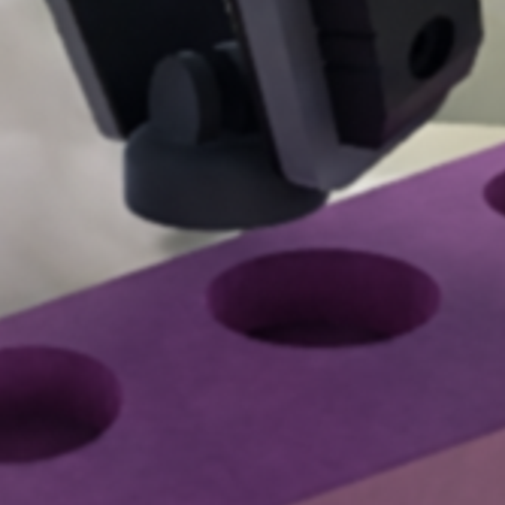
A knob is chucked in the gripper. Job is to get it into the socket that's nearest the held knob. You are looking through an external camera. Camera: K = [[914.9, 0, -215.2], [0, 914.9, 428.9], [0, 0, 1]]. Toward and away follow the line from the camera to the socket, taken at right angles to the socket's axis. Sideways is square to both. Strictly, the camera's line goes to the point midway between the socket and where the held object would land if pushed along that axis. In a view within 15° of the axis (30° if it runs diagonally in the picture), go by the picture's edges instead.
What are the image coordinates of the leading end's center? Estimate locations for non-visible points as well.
(221, 197)

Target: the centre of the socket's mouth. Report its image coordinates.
(315, 294)

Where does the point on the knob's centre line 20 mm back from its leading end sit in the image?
(229, 51)

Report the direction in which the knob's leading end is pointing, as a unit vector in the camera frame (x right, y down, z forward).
[0.19, 0.84, 0.50]

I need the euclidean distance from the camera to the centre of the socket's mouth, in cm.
14.8 cm

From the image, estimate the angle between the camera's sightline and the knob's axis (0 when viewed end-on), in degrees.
70°

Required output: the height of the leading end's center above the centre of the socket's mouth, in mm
13 mm

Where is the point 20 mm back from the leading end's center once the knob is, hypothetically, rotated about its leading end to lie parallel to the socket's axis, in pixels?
(217, 55)

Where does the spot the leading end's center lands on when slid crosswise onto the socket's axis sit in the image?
(317, 208)

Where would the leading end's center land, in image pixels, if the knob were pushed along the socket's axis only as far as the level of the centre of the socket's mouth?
(224, 277)

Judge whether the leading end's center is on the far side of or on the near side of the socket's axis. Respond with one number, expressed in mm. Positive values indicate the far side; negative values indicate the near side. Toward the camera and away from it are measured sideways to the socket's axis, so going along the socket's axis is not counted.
7

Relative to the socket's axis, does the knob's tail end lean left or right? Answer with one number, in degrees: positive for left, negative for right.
-4

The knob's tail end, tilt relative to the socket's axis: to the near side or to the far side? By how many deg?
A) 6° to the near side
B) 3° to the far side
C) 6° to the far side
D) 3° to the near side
B

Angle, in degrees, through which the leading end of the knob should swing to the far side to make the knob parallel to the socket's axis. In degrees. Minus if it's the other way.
3

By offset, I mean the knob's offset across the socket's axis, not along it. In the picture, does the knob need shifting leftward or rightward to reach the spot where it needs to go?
It needs shifting rightward.
